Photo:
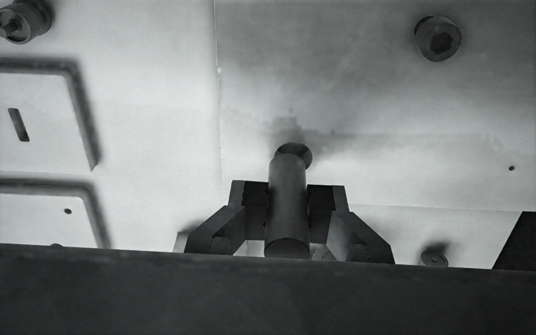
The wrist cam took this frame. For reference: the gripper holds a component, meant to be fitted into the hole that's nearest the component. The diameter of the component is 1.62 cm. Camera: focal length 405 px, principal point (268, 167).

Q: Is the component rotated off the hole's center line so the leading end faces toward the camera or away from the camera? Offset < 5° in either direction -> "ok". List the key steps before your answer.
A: If it were straight, the component would be seen about 36° from end-on
It's seen about 38° from end-on
Its tail end leans 38 - 36 = 2° away from the camera, so its leading end points toward the camera
Final answer: ok
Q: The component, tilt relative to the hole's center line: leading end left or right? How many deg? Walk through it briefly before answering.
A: Leading end at (287, 167)
30 mm back along its center line: (286, 215)
If it were straight, that would be at (287, 213)
The difference has a component of 0.4 px left
At about 2.61 px/mm, that's 0.4 / 2.61 = 0.2 mm
Its tail end leans asin(0.2 / 30) = 0° that way
Final answer: 0°
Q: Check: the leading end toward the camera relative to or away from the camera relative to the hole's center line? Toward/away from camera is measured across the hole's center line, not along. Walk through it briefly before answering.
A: Leading end at (287, 167), hole at (293, 158)
Gap along the axis ≈ 2.3 mm
Pushed straight in, it lands at (286, 164)
Its miss has a component of 5.9 px away from the camera
Scale that way ≈ 1.84 px/mm
Offset = 5.9 / 1.84 = 3.2 mm
Final answer: Away
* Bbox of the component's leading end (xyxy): [268, 152, 305, 181]
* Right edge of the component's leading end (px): (305, 167)
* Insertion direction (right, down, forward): [0.03, -0.59, 0.81]
